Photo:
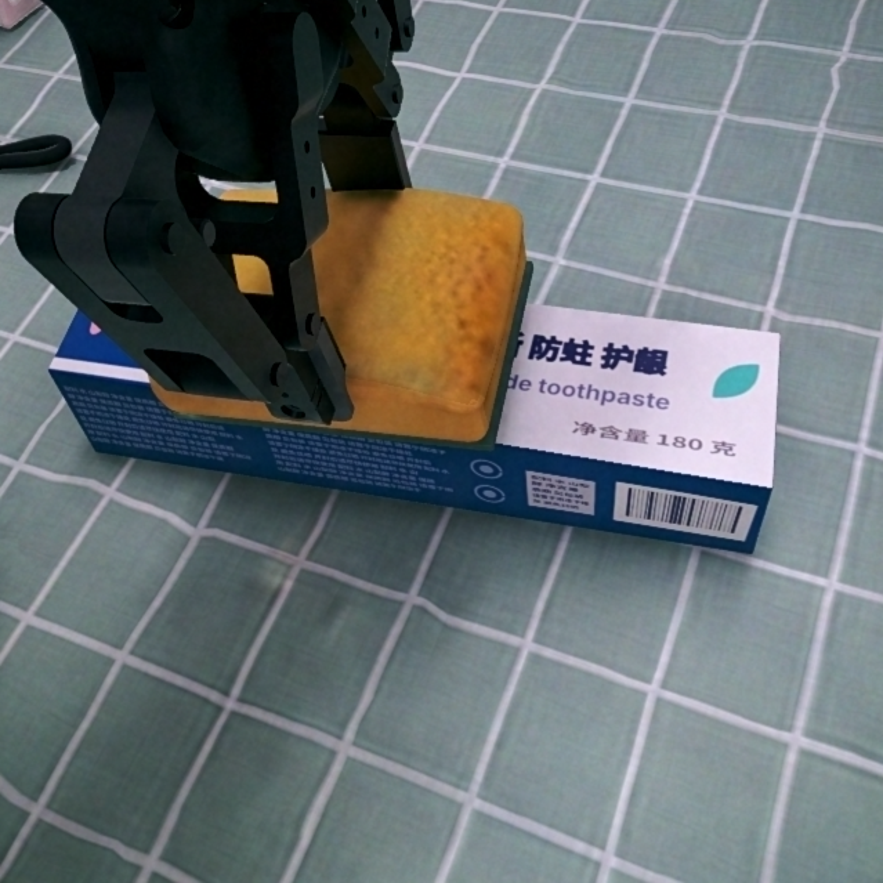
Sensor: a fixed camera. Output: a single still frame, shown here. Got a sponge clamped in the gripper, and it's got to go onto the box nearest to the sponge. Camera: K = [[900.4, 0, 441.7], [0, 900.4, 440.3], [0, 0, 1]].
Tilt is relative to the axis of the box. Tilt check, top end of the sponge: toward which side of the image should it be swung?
Right
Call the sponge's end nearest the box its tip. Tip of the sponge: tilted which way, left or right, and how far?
2° to the right
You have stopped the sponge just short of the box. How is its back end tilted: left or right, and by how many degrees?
Left, 2°
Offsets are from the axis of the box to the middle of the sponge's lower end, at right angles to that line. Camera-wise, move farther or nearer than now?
Nearer
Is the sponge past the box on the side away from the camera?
Yes
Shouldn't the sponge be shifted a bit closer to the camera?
Yes
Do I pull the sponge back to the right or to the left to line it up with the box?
right
